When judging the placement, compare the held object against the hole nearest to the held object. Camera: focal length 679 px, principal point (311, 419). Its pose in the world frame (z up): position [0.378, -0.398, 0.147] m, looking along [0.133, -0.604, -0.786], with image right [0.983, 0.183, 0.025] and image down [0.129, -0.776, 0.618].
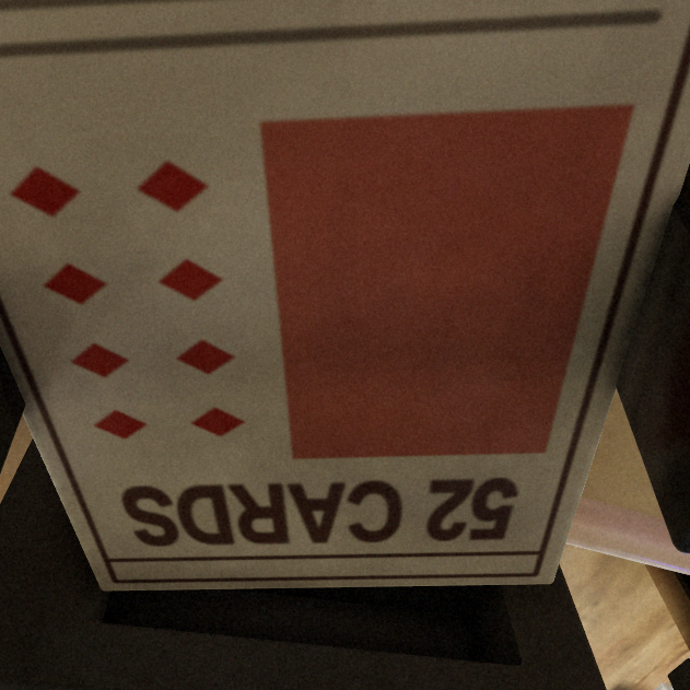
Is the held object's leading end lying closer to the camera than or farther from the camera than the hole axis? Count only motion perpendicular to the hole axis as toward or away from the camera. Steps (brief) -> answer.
Leading end at (323, 539), hole at (312, 592)
Gap along the axis ≈ 9.9 mm
Pushed straight in, it lands at (312, 580)
Its miss has a component of 11.6 px farther from the camera
Scale that way ≈ 4.93 px/mm
Offset = 11.6 / 4.93 = 2.4 mm
=> farther

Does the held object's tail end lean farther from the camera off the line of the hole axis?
no

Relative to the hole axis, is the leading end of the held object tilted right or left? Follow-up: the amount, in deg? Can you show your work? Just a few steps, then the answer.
Leading end at (323, 539)
50 mm back along its center line: (305, 239)
If it were straight, that would be at (413, 231)
The difference has a component of 97.8 px left
At about 9.39 px/mm, that's 97.8 / 9.39 = 10.4 mm
Its tail end leans asin(10.4 / 50) = 12° that way, so its leading end points right
=> right, 12°

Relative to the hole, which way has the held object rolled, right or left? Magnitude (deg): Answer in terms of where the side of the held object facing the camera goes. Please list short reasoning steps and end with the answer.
Across its leading end, its midline runs from (114, 543) to (539, 535)
Matched to the hole, that would run from (113, 545) to (538, 532)
So it's rolled about 1° left
=> left, 1°

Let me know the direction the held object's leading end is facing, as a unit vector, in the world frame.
[0.23, -0.97, -0.07]

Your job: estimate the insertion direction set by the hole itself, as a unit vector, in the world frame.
[0.00, -1.00, 0.00]

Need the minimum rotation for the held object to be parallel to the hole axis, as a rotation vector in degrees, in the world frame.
[-4, 0, -14]

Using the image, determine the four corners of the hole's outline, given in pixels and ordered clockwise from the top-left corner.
(115, 523), (496, 569), (523, 666), (86, 621)

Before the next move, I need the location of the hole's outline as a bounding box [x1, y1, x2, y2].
[86, 523, 523, 666]

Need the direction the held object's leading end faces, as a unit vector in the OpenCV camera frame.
[0.05, 0.74, 0.67]

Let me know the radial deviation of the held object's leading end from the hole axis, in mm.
2.4 mm
